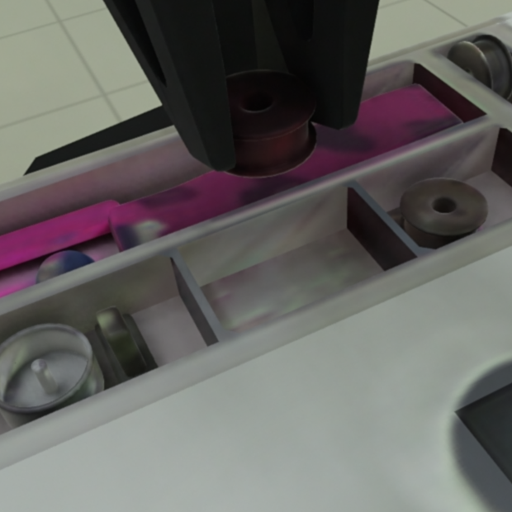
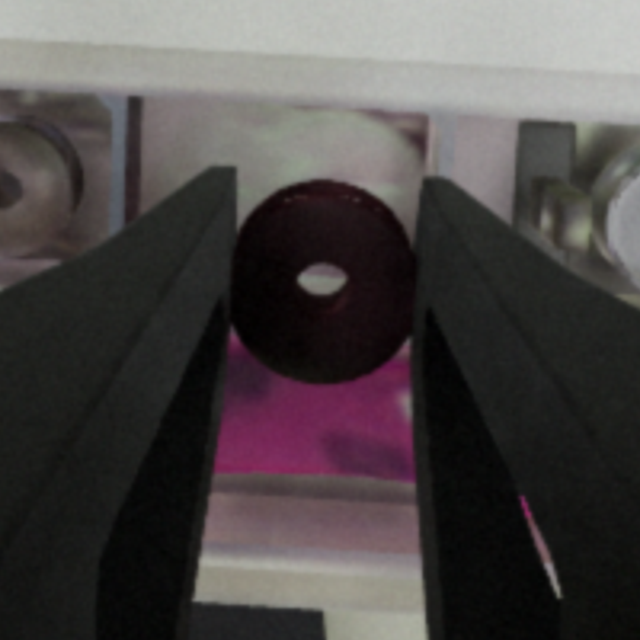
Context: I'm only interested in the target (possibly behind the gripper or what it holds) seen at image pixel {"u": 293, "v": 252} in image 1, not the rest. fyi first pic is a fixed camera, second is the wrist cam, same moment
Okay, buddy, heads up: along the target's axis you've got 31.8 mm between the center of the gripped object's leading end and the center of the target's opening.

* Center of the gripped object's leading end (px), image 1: [259, 141]
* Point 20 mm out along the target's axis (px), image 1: [289, 180]
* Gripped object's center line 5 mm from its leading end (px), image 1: [257, 118]
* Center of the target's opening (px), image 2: [278, 206]
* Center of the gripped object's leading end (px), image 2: [321, 269]
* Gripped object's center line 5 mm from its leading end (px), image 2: [322, 281]
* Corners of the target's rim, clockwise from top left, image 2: [126, 95], [443, 113], [426, 313], [120, 295]
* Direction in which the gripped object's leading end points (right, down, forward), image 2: [0.03, -0.18, 0.98]
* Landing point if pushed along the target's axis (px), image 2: [318, 204]
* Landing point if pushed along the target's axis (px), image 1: [271, 262]
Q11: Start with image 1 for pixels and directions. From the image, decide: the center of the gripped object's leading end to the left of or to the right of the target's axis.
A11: Left
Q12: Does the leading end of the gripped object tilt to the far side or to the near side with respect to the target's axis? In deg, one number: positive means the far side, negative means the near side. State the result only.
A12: 0
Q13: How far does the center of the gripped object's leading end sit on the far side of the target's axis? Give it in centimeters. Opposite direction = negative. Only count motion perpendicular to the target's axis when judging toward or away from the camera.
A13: -0.3
